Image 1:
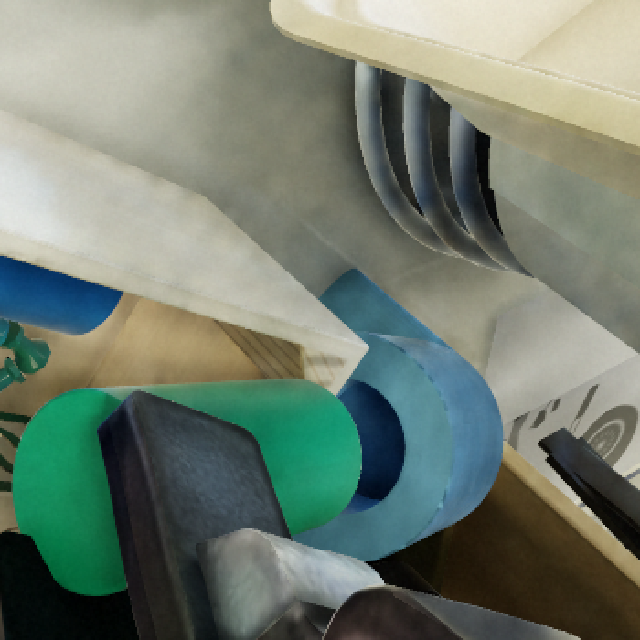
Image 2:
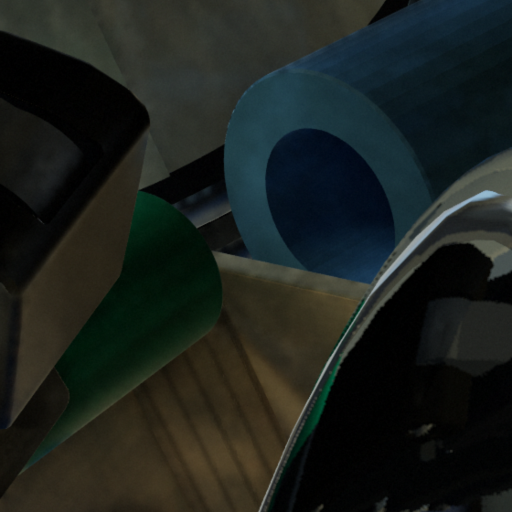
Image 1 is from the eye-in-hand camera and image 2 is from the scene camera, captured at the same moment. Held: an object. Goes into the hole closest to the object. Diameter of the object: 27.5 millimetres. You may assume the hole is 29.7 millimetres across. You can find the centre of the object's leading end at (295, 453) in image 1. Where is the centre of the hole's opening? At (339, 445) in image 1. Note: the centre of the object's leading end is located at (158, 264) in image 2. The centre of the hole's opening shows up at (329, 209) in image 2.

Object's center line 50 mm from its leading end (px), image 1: (114, 486)
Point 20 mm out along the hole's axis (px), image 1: (302, 451)
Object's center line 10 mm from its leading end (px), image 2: (118, 292)
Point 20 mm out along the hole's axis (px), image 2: (249, 253)
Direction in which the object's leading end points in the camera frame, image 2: [0.56, -0.46, 0.70]
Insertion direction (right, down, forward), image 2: [0.63, -0.39, 0.67]
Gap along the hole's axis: 36 mm
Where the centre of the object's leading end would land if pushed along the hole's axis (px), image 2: (308, 184)
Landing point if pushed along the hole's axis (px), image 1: (364, 442)
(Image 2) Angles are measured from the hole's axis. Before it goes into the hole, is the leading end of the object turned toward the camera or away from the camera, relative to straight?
away
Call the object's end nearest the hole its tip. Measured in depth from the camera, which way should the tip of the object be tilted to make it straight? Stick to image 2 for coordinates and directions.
Toward the camera
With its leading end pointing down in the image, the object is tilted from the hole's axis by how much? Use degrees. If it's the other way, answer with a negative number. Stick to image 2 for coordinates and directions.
-6
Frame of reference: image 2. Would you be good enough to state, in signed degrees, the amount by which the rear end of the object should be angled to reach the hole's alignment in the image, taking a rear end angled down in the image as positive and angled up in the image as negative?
-6°
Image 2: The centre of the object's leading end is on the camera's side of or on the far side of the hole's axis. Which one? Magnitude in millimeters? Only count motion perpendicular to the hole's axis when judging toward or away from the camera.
Far side, 2 mm
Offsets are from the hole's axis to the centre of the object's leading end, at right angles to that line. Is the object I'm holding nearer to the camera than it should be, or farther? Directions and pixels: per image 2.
It's farther than it should be.
